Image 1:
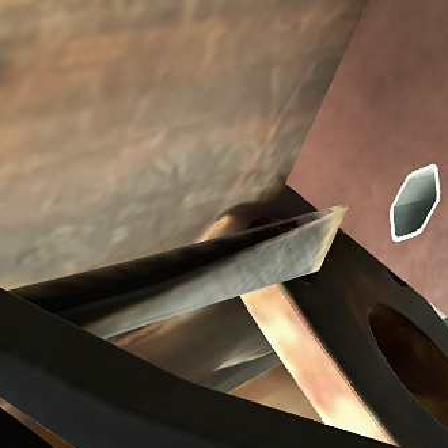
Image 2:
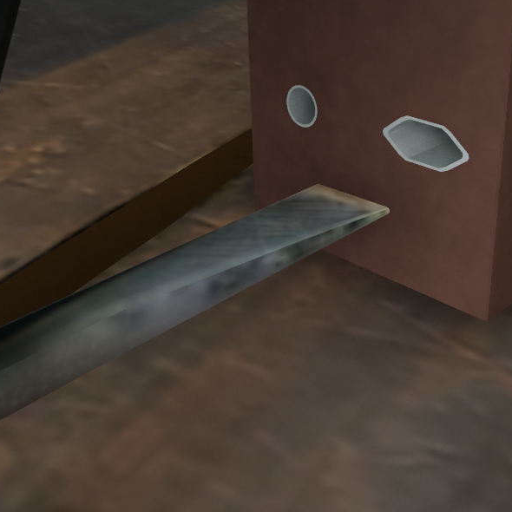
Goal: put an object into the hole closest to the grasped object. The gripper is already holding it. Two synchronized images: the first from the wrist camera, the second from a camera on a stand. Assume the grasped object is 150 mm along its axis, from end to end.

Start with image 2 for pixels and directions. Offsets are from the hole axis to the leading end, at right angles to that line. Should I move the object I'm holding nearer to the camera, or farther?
I should move it farther.

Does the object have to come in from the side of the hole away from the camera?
No

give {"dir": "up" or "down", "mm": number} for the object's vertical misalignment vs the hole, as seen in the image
{"dir": "down", "mm": 3.9}

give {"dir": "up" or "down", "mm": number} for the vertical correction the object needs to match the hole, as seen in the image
{"dir": "up", "mm": 3.9}

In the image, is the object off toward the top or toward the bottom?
Bottom
